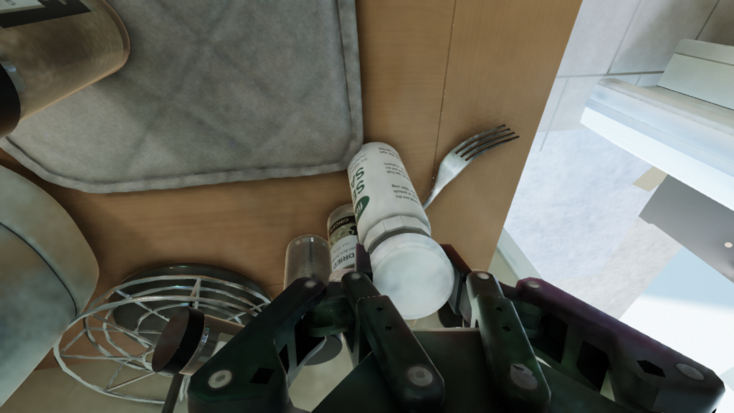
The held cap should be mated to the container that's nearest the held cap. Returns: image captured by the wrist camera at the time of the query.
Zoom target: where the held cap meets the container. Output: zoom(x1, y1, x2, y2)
zoom(330, 200, 480, 350)
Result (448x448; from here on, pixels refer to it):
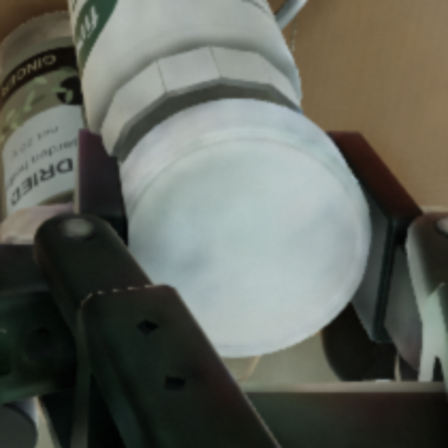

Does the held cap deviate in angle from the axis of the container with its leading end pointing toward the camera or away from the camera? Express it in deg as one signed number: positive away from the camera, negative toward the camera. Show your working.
If it were straight, the held cap would be seen about 53° from end-on
It's seen about 31° from end-on
Its back end leans 53 - 31 = 22° toward the camera, so its leading end points away from the camera
=> 22

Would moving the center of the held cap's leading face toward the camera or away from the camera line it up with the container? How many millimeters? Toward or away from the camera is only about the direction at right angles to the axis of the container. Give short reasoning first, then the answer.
Leading end at (231, 210), container at (209, 154)
Gap along the axis ≈ 9.7 mm
Pushed straight on, it lands at (217, 168)
Its miss has a component of 16.3 px away from the camera
Scale that way ≈ 3.73 px/mm
Offset = 16.3 / 3.73 = 4.4 mm
=> 4.4 mm toward
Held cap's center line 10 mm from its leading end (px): (241, 242)
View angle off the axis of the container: 49°
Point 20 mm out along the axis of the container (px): (238, 246)
